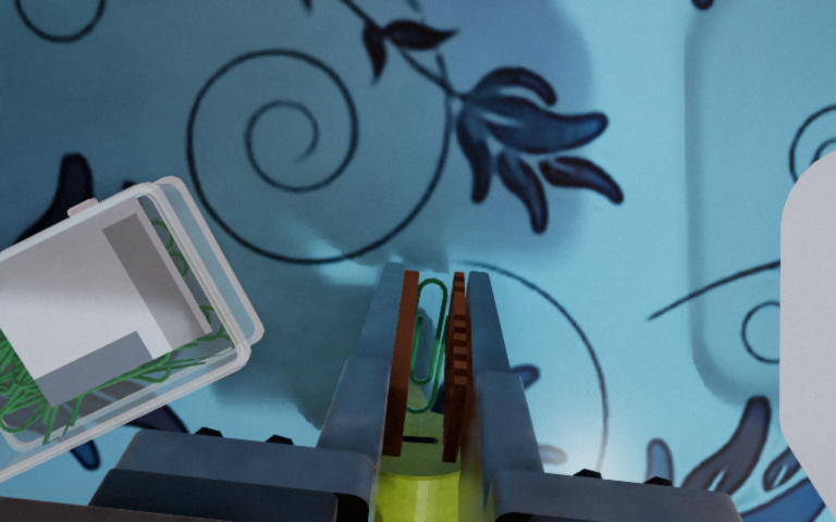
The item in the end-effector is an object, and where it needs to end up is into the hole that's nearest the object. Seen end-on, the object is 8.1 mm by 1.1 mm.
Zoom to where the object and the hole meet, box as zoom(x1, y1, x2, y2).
zoom(270, 270, 480, 480)
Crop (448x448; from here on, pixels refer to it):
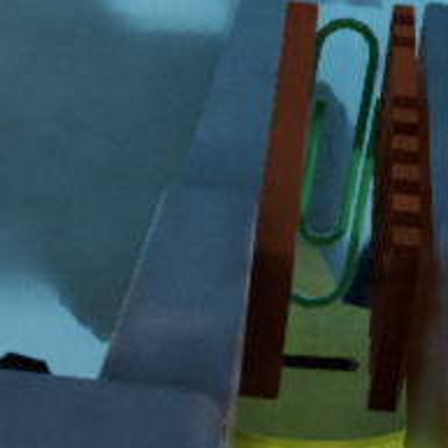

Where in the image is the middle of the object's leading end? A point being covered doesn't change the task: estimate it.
(305, 308)

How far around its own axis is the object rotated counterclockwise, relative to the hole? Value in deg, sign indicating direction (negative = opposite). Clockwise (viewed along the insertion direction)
-2

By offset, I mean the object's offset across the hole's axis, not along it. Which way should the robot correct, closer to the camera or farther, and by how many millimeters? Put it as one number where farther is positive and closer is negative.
-8.3 mm

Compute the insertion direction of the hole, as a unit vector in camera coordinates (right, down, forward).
[-0.08, 0.98, 0.21]

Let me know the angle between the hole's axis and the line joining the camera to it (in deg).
64°

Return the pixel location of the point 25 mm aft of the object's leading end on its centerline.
(350, 63)

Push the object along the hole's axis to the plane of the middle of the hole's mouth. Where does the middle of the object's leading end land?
(304, 322)

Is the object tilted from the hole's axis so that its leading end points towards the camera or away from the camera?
Towards

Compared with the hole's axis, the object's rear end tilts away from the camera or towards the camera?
Away

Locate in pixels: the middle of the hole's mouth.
(301, 361)

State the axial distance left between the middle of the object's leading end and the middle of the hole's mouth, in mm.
1.5 mm

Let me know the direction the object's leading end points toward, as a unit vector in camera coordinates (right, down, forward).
[-0.17, 0.97, 0.15]

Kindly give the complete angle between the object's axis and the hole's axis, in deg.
6°
